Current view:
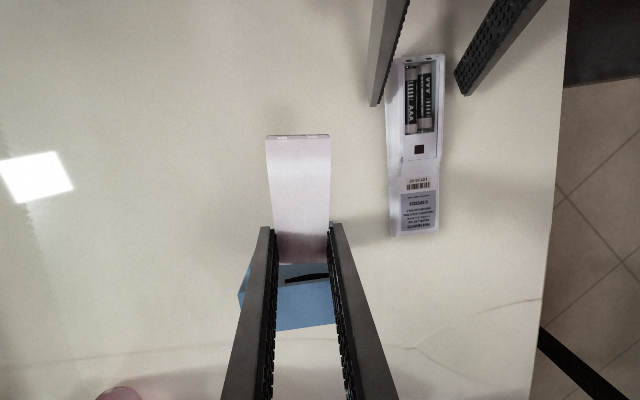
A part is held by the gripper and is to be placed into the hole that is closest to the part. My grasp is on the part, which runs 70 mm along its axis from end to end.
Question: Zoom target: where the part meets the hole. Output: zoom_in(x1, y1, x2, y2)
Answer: zoom_in(200, 110, 400, 310)
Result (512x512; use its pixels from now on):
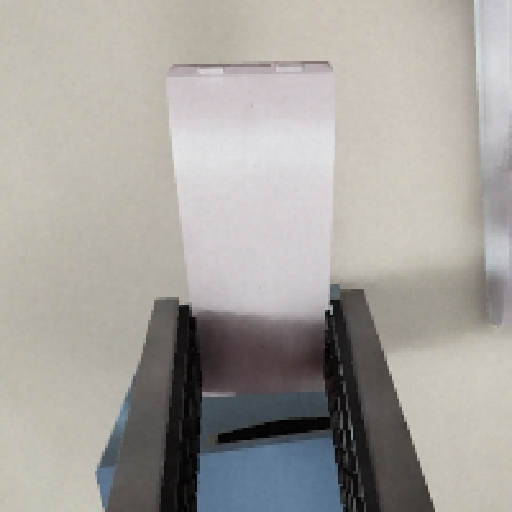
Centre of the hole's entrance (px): [283, 427]
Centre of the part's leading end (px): [264, 390]
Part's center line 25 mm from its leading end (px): [260, 297]
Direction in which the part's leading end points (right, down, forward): [-0.01, 0.82, 0.57]
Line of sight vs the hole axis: 59.4°
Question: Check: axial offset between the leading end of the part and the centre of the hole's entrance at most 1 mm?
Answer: No
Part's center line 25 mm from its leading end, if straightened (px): [247, 276]
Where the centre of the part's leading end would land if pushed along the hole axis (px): [270, 428]
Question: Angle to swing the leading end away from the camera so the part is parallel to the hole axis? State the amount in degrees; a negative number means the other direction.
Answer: -20.1
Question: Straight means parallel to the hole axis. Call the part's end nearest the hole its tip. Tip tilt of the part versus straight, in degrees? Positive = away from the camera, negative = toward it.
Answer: +20.1°
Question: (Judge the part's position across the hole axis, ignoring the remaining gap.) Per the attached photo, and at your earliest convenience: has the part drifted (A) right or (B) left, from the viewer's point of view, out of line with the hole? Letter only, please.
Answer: B
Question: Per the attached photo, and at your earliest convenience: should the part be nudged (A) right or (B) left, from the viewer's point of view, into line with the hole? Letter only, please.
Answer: A
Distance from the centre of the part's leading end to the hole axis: 2.8 mm
